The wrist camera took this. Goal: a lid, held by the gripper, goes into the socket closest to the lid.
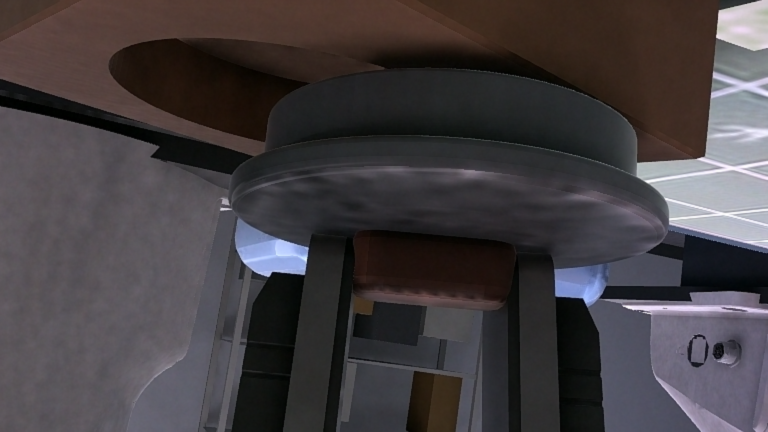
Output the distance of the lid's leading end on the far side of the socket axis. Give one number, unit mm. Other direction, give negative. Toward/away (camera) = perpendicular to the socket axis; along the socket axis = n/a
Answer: -15.6
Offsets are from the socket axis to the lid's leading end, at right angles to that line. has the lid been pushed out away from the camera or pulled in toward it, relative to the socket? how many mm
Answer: pulled in toward the camera, 15.6 mm
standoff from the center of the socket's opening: 5.2 mm
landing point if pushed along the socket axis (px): (453, 106)
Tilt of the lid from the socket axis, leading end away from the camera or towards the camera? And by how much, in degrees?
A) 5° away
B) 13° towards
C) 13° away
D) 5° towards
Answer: A
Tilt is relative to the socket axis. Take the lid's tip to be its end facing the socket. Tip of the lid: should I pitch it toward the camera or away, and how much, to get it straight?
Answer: Toward, 5°
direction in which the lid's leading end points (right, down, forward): [0.09, -0.97, 0.23]
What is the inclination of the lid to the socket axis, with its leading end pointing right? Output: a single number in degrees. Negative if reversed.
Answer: -3
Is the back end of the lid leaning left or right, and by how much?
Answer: Right, 3°
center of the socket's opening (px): (301, 110)
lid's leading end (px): (449, 140)
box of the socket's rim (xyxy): [108, 38, 486, 158]
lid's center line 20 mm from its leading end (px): (439, 278)
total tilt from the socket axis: 6°
